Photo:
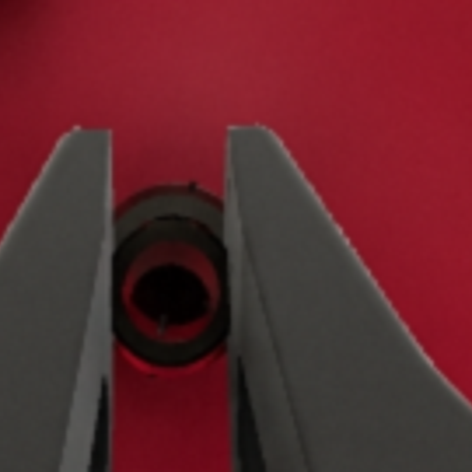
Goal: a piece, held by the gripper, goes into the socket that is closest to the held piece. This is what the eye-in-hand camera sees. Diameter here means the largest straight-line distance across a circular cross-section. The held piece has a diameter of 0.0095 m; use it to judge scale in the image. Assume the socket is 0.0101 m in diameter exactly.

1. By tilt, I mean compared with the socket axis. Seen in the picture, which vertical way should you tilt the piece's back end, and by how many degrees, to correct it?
Down, 8°

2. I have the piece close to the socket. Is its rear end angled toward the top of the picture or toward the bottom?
Top

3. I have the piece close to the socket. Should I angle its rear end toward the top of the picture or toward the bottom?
Bottom

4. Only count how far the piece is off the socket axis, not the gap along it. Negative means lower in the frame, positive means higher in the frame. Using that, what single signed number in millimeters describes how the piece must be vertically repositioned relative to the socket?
+2 mm

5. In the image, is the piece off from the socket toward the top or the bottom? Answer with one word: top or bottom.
bottom
